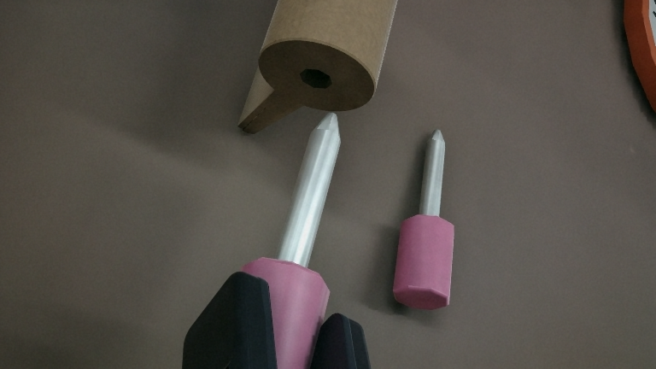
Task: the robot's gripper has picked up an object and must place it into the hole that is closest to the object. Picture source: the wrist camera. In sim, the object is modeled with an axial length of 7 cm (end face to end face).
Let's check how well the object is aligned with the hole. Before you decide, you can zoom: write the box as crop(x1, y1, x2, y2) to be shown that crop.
crop(200, 10, 430, 240)
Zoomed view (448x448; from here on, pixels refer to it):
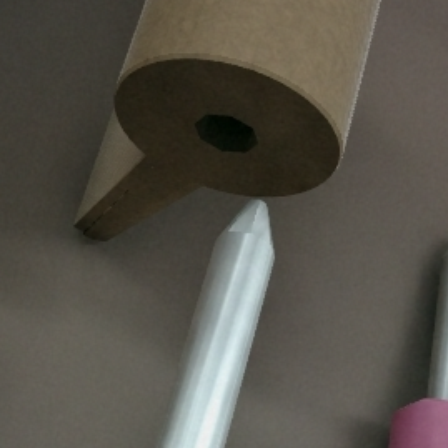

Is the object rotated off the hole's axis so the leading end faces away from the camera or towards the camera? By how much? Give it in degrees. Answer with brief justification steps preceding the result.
If it were straight, the object would be seen about 61° from end-on
It's seen about 56° from end-on
Its tail end leans 61 - 56 = 5° towards the camera, so its leading end points away from the camera
So: 5° away

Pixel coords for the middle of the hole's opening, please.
(226,133)

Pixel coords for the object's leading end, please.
(258,203)

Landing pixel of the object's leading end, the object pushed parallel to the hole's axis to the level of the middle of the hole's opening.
(273,148)

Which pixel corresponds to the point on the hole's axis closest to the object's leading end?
(210,188)

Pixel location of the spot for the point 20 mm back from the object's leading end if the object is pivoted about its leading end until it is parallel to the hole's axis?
(219,345)
